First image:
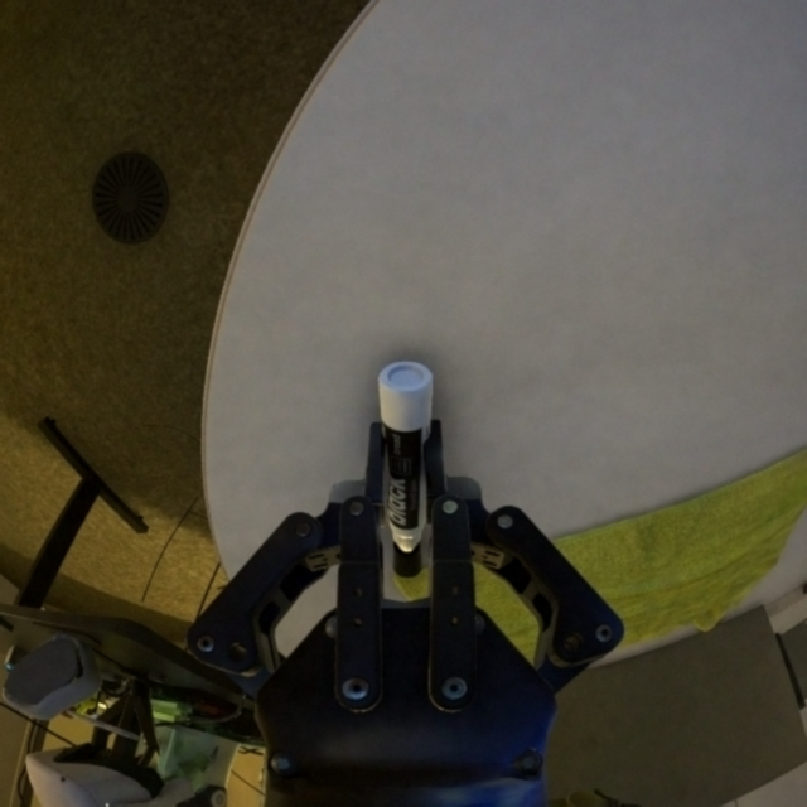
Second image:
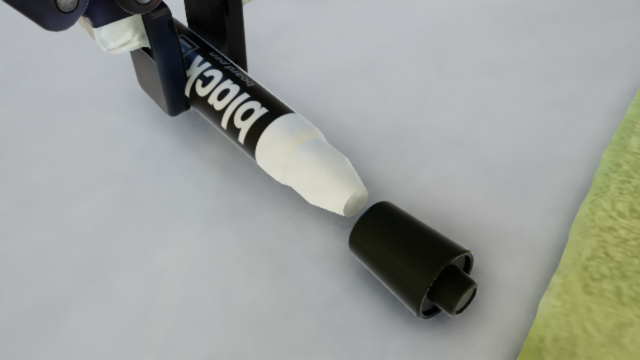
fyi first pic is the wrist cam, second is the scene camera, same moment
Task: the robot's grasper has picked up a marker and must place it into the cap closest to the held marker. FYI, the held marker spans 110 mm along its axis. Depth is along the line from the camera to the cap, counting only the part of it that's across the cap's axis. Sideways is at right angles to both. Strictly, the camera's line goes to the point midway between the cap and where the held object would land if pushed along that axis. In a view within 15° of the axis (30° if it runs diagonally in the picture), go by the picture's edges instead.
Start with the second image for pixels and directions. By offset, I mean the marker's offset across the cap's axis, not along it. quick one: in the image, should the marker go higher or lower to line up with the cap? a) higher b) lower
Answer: b

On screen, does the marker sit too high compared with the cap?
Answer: Yes

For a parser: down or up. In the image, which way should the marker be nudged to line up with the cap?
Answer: down

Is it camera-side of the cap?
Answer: Yes.

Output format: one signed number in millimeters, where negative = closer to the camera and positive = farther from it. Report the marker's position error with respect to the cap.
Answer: -3

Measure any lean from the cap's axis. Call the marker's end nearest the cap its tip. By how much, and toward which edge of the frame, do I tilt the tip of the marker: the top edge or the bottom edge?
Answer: 2° toward the top edge

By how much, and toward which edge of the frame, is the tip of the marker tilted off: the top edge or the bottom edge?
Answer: 2° toward the bottom edge
